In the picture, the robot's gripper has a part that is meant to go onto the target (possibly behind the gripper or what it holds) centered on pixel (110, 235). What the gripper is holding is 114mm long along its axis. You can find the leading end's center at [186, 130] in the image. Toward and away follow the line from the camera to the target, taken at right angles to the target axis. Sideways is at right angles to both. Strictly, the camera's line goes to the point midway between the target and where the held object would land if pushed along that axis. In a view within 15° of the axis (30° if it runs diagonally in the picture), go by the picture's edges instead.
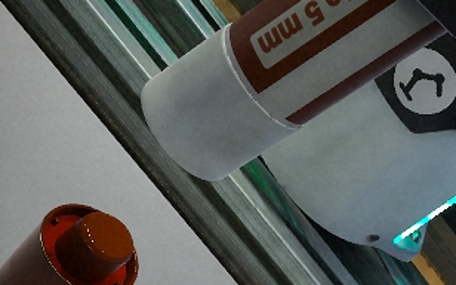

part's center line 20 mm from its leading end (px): [285, 63]
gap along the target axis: 29.0 mm
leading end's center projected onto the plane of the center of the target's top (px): [77, 219]

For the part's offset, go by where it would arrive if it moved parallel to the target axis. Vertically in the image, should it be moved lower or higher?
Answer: Lower

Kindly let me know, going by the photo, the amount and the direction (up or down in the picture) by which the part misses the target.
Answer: Up, 5.4 mm

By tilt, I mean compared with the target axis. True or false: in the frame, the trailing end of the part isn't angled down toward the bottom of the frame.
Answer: False

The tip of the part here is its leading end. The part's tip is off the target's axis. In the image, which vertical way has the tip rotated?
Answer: Up

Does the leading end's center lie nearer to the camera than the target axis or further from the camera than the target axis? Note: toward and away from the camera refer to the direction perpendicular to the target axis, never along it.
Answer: nearer

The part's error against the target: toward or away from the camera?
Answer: Toward

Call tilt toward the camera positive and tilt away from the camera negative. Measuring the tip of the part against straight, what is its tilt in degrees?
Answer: +6°

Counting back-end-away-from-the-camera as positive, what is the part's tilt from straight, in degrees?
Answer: 6 degrees
